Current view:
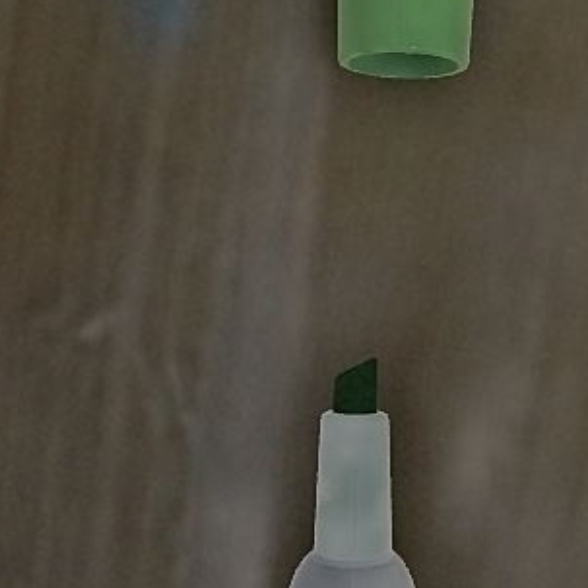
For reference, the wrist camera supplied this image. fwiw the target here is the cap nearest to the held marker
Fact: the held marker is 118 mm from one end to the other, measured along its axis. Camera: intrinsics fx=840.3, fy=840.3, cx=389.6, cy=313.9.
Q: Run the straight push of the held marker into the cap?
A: No. Swing the held marker's rear end 4° away from the camera, pivoting on its leading end. Shift the held marker 4 mm right and 5 mm away from the camera. Then push it straight in.
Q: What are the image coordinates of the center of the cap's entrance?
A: [403, 65]
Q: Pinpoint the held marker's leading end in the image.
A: [363, 356]
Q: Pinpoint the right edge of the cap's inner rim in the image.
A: [459, 67]
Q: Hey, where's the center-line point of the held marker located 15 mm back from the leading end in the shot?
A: [361, 483]
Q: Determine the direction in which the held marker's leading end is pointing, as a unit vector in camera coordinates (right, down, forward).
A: [0.02, -1.00, -0.01]
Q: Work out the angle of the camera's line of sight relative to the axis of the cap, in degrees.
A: 78
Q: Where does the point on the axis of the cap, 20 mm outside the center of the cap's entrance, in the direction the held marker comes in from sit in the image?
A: [398, 232]
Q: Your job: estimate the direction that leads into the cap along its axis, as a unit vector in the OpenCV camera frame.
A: [0.03, -1.00, -0.08]
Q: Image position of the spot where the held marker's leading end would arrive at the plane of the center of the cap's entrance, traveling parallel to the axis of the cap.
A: [372, 55]
